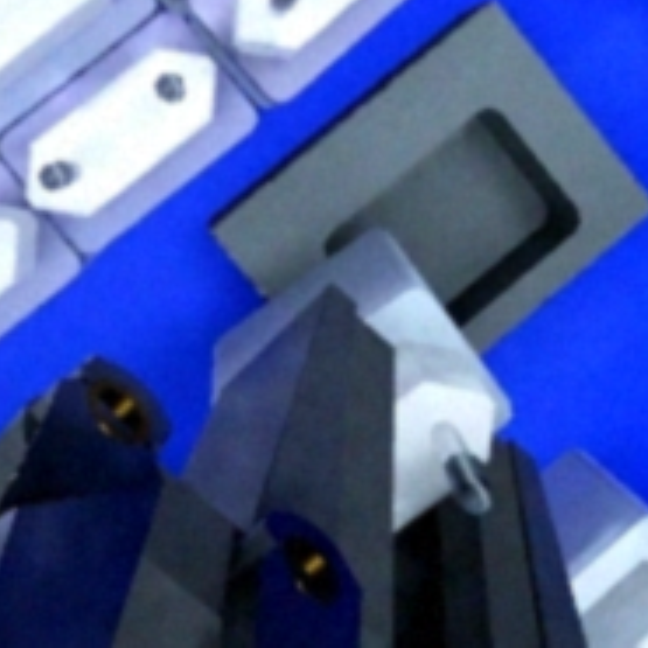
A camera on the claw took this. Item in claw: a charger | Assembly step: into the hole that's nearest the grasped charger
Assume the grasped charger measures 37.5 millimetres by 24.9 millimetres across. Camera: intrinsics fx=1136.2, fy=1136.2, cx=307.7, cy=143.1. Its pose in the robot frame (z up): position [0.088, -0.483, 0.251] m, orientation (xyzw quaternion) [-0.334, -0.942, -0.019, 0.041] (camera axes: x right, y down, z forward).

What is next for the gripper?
Tilt the charger's back end 6.7° up in the image, pivoting on its leading end. Turn it 2.7° counterclockwise, as seen from its back end. Shift the charger 22.0 mm right and 18.2 mm up in the image. Then slide it straight in.

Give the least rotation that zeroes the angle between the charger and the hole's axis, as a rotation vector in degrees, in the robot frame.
[5, -5, 0]

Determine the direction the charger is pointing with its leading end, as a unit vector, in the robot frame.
[-0.09, -0.08, -0.99]

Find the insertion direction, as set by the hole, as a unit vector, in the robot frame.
[0.00, 0.00, -1.00]
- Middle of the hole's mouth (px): (453, 233)
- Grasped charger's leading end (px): (334, 337)
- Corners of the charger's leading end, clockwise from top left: (207, 345), (379, 220), (459, 330), (290, 452)
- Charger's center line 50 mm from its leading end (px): (370, 447)
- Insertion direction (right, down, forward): [-0.09, -0.01, 1.00]
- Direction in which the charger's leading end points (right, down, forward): [-0.07, -0.13, 0.99]

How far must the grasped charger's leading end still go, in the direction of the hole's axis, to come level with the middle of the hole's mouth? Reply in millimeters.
Hard to tell when looking along the axis: probably 0 to 20 mm. A side view would settle it.
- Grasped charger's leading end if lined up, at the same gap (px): (456, 234)
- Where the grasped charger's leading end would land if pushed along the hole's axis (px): (332, 335)
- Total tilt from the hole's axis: 6.8°
